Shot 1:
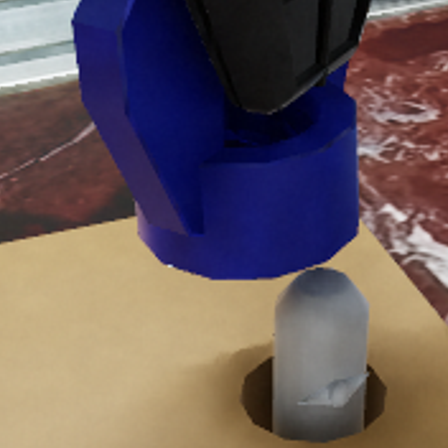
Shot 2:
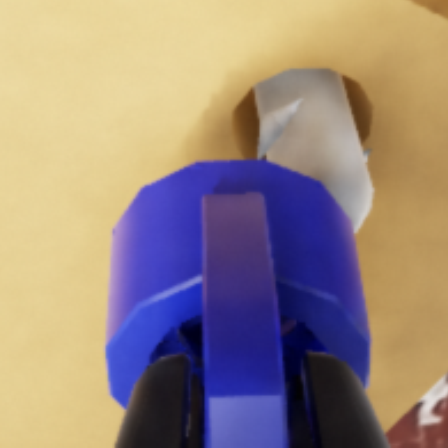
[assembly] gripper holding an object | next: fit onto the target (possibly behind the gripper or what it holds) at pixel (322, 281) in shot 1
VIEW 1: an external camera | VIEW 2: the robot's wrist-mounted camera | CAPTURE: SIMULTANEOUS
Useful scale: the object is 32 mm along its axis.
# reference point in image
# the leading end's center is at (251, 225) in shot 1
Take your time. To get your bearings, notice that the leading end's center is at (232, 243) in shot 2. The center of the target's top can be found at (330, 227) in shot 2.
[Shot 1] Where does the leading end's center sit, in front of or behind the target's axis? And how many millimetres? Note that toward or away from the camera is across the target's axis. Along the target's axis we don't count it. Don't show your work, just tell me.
behind, 6 mm
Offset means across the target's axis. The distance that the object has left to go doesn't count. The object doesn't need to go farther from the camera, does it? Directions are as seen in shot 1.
No, it doesn't.
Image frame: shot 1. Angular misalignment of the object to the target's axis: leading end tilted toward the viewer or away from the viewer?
toward
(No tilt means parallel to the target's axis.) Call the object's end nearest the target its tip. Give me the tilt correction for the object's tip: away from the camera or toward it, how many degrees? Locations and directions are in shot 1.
Away from the camera, 3°
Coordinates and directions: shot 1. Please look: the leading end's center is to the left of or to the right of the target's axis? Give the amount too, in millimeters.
left, 7 mm
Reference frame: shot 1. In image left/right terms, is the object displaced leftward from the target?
Yes
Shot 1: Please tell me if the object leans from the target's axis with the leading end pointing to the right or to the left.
right
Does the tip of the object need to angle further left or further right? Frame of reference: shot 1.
Further left
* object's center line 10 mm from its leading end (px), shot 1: (245, 134)
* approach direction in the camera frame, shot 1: [-0.07, 0.83, 0.55]
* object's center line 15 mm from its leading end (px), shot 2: (240, 401)
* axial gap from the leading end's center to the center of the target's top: 2 mm
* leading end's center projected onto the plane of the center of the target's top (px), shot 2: (229, 224)
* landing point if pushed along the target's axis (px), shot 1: (251, 243)
